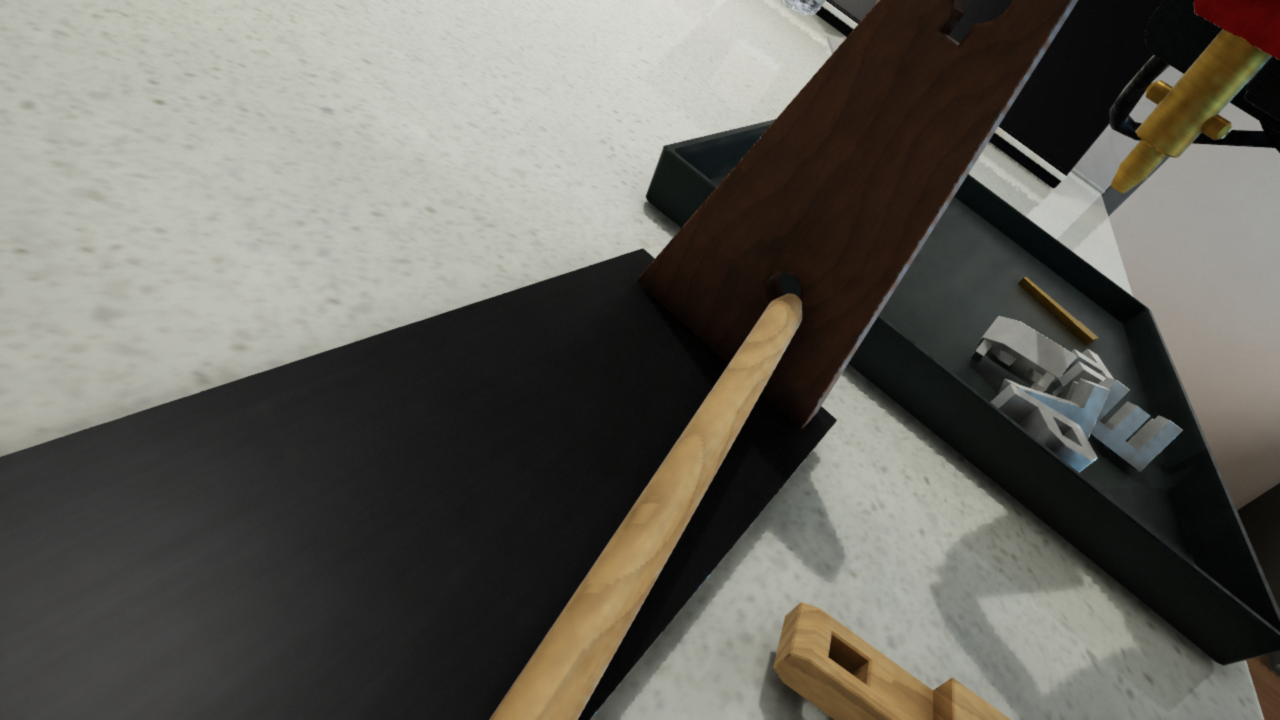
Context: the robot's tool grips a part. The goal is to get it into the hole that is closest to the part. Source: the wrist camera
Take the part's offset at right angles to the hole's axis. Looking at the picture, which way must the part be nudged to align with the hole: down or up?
Up
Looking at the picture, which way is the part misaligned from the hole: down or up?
Down
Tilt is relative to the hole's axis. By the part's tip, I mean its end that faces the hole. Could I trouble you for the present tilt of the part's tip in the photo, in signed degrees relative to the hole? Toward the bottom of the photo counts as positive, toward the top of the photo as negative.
-10°
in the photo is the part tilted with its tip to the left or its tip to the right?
left
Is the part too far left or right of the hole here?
right
